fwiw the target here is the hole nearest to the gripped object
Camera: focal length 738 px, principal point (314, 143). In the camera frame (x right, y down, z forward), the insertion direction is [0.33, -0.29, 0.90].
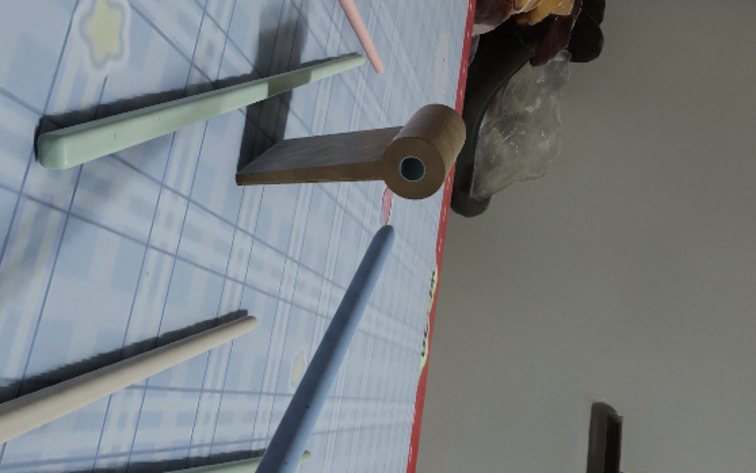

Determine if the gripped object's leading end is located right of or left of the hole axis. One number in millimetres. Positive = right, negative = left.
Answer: 2.4
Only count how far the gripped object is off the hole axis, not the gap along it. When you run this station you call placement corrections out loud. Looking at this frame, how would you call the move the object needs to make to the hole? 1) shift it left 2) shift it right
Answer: 1
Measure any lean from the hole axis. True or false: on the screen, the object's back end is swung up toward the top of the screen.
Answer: False
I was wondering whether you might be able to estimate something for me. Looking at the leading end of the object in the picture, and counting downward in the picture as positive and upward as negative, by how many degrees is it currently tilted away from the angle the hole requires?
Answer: -11°
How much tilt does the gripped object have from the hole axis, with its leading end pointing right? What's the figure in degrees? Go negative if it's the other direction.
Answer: 1
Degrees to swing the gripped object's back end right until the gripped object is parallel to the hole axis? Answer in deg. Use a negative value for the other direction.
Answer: 1
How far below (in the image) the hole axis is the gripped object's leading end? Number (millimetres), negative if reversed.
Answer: 2.6
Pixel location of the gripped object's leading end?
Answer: (390, 226)
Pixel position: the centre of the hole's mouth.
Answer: (412, 169)
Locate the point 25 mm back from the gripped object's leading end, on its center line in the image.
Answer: (361, 288)
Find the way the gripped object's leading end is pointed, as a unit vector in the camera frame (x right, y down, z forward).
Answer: [0.34, -0.47, 0.81]
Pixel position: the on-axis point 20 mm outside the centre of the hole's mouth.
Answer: (396, 192)
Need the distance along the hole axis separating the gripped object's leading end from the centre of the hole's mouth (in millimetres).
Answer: 36.4
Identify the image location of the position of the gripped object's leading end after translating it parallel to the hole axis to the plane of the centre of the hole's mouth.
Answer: (419, 178)
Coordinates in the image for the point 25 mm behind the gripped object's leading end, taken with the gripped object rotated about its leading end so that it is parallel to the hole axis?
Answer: (362, 271)
